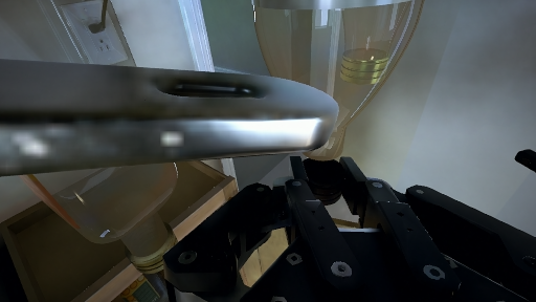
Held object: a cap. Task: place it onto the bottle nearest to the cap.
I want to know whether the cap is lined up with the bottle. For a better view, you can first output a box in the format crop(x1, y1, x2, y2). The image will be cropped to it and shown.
crop(250, 90, 360, 200)
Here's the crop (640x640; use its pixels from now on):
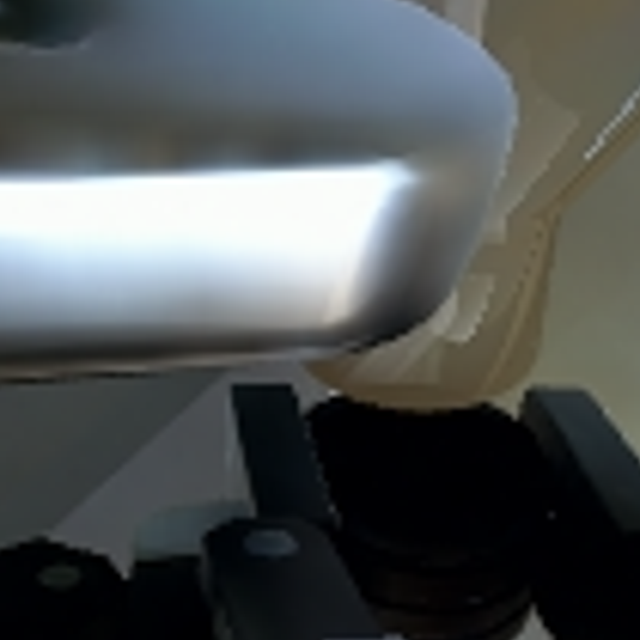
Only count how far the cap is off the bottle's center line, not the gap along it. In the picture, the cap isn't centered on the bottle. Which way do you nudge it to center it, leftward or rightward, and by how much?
Leftward, 2.0 mm
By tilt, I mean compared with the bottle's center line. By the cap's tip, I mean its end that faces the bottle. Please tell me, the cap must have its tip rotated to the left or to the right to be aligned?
To the left.
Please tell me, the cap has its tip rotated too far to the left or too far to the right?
Too far to the right.
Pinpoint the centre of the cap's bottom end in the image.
[421, 462]
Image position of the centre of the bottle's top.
[412, 332]
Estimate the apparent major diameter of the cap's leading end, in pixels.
277 px
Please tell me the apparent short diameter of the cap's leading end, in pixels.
170 px
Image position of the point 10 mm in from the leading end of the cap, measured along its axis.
[410, 529]
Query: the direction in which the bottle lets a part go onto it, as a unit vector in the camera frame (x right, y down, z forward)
[-0.07, -0.80, -0.60]
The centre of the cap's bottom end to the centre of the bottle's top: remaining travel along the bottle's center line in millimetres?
17.9 mm
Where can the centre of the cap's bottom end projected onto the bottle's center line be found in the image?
[402, 463]
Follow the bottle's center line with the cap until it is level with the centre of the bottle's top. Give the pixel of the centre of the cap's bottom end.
[433, 332]
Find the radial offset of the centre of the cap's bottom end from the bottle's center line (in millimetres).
2.1 mm
